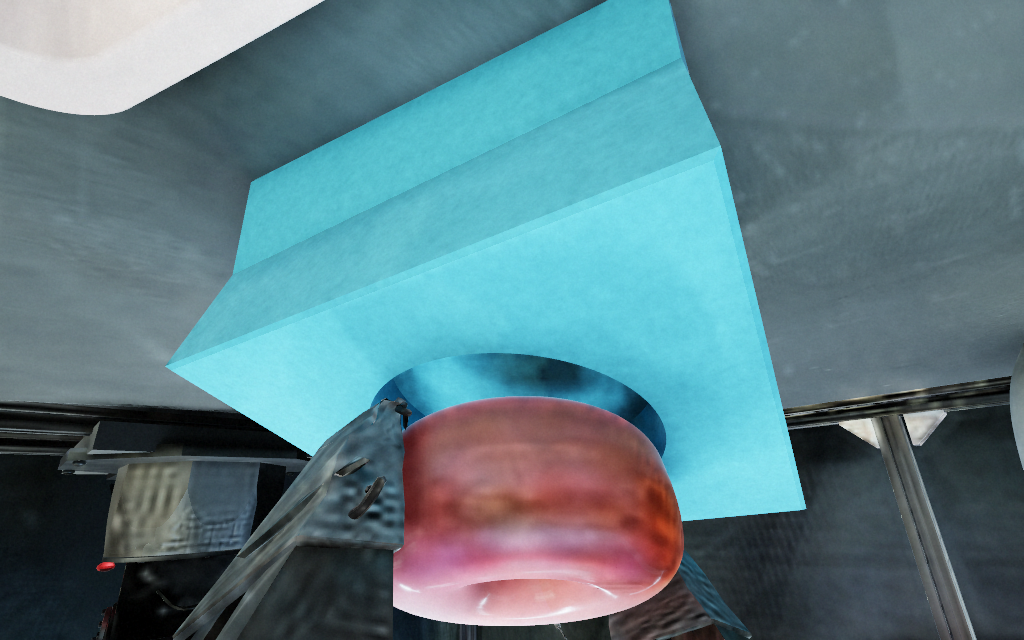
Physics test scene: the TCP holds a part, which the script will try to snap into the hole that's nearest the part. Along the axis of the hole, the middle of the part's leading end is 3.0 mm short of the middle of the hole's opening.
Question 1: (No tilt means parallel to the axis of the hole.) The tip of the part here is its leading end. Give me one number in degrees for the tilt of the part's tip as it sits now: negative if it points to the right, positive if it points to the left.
+6°
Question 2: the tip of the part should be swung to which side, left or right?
right
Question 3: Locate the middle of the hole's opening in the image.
(514, 444)
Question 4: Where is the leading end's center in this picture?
(517, 458)
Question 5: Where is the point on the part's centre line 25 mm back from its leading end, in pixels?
(521, 592)
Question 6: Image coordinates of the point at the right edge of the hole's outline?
(660, 459)
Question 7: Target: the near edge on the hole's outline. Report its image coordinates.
(522, 354)
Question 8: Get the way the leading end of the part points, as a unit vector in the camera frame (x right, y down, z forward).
[-0.02, -0.74, 0.68]
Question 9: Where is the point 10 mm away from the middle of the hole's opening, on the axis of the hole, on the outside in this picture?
(510, 490)
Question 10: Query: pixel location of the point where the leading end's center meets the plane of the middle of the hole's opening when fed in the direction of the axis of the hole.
(518, 445)
